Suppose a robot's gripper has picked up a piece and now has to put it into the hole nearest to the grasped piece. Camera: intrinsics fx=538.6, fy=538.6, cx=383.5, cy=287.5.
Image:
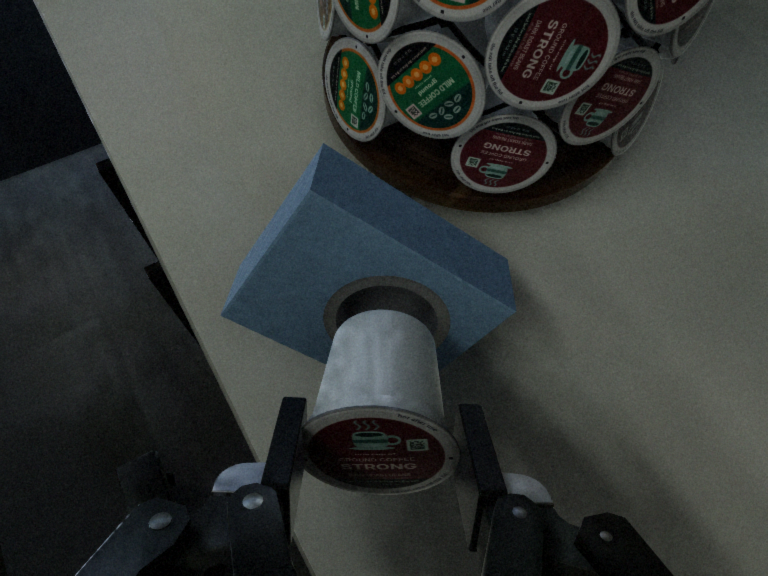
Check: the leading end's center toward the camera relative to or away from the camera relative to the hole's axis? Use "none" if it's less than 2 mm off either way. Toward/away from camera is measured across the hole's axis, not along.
Toward

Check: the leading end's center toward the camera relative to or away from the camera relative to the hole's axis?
Toward

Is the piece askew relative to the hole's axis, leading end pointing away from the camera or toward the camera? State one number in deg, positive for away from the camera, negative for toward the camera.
-1
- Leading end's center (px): (384, 342)
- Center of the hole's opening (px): (386, 323)
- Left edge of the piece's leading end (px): (333, 338)
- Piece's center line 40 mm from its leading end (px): (376, 442)
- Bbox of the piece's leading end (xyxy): [334, 307, 434, 373]
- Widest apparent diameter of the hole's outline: 102 px
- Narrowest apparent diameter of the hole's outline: 70 px
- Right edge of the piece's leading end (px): (434, 346)
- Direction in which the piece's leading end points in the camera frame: [0.06, -0.69, 0.72]
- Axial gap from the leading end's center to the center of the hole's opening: 16 mm
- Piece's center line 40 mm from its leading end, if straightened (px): (376, 442)
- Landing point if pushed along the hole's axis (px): (386, 311)
